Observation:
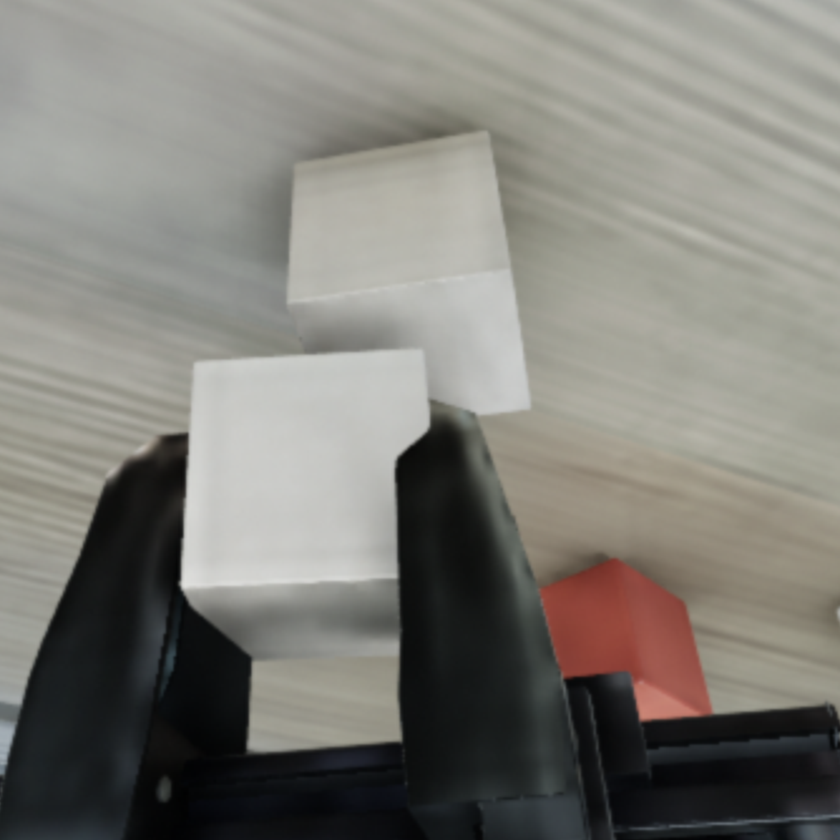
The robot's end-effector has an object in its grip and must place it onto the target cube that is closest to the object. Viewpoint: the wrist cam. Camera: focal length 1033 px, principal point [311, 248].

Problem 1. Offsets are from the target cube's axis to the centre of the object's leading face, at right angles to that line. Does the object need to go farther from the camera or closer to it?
Closer to the camera, by 4.4 mm.

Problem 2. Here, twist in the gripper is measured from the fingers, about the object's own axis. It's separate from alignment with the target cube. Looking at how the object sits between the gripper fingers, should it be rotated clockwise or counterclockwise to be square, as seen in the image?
Counterclockwise

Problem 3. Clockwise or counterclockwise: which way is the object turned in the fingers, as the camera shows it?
clockwise

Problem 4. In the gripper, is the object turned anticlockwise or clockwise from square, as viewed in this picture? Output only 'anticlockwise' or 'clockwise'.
clockwise

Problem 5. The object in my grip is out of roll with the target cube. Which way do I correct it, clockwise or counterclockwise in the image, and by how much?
Counterclockwise, by 8°.

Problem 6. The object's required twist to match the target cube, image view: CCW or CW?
CCW

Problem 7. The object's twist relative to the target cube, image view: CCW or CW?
CW

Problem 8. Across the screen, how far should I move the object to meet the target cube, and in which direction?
13.3 mm to the right

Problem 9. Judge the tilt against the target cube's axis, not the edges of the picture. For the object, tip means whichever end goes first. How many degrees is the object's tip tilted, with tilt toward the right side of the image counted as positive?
-2°

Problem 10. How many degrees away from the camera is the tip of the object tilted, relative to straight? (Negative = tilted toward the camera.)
-9°

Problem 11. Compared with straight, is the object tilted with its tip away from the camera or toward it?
It's tilted with its tip toward the camera.

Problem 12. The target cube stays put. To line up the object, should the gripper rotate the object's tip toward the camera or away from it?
Rotate the tip 9° away from the camera.
